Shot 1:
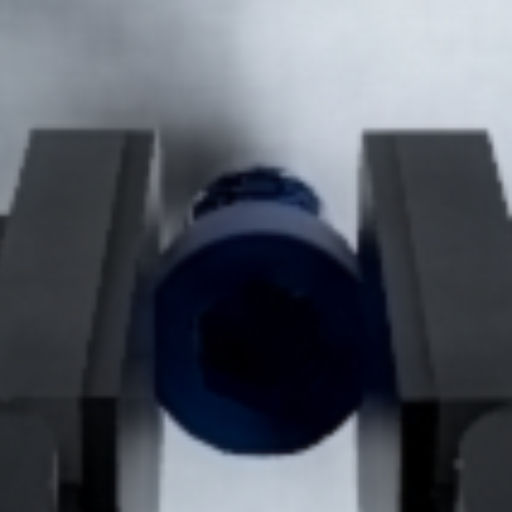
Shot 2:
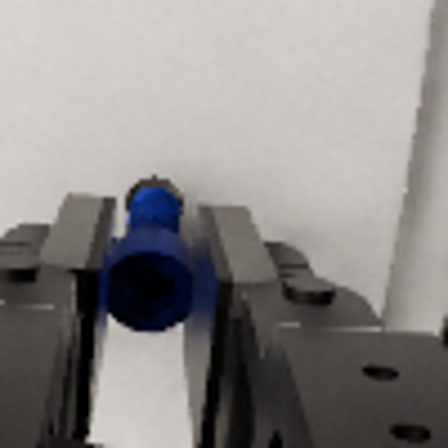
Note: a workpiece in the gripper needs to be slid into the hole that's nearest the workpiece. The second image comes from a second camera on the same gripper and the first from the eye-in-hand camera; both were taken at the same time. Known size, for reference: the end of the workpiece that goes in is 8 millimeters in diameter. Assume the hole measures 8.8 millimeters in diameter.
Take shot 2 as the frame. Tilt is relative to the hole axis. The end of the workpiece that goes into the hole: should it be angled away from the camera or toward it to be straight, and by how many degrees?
Away from the camera, 1.6°
